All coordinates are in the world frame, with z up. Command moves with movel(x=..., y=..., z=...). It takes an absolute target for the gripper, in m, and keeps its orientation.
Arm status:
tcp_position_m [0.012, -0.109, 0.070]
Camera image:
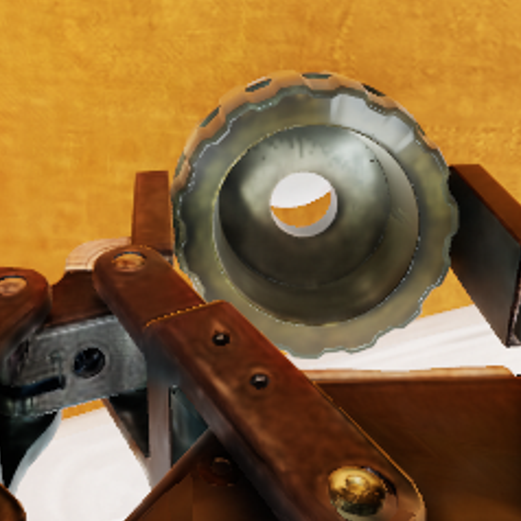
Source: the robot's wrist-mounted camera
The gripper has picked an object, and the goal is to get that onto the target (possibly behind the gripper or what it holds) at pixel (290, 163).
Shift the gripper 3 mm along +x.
movel(x=0.015, y=-0.109, z=0.070)
